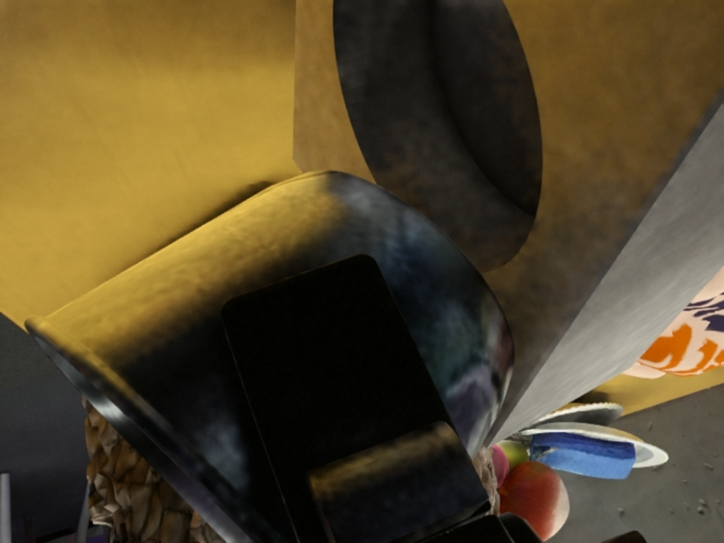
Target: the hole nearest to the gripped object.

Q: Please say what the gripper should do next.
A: Tilt the gripped object's tail end 19° toward the top of the picture and 6° away from the viewer, pivoting on its leading end. Shift the gripped object 30.6 mm toward the top of the picture and 10.2 mm toward the viewer. Then push it straight in.
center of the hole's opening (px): (420, 104)
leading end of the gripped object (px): (399, 281)
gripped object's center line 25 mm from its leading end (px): (314, 368)
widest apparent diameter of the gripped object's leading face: 287 px
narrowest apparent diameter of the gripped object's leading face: 122 px
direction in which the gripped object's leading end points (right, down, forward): [0.65, -0.65, 0.39]
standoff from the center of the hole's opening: 13.3 mm
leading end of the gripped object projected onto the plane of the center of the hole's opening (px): (453, 257)
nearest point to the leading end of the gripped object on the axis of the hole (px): (360, 125)
